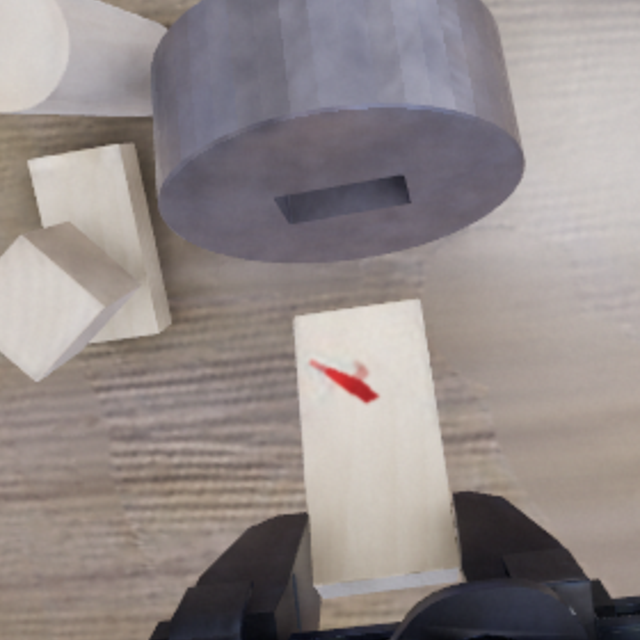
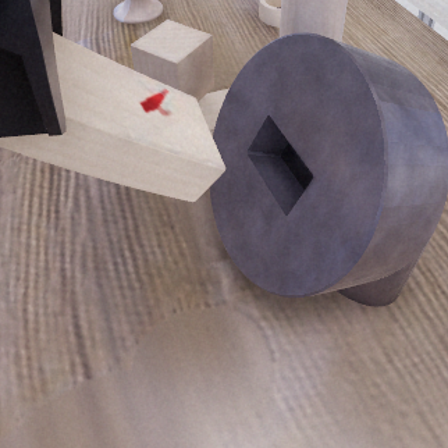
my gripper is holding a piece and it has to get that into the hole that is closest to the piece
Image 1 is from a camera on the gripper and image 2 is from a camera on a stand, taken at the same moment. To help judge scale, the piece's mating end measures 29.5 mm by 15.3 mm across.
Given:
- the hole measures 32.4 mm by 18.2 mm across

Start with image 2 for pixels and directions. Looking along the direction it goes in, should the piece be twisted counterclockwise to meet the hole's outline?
Yes.
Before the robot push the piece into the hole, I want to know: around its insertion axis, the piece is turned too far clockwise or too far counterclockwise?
Too far clockwise
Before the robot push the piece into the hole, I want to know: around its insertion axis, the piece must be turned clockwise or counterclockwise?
Counterclockwise
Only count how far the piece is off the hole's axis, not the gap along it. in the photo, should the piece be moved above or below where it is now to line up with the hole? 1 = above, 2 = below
2
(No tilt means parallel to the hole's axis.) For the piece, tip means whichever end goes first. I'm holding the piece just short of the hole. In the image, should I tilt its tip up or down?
Up
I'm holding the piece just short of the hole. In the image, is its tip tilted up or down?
Down
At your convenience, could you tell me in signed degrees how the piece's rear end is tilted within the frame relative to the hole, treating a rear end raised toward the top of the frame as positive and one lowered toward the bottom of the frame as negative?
+9°
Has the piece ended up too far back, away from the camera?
No
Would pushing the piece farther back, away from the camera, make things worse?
No
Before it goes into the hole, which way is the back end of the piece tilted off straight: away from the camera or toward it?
The back end is tilted 9° toward the camera.
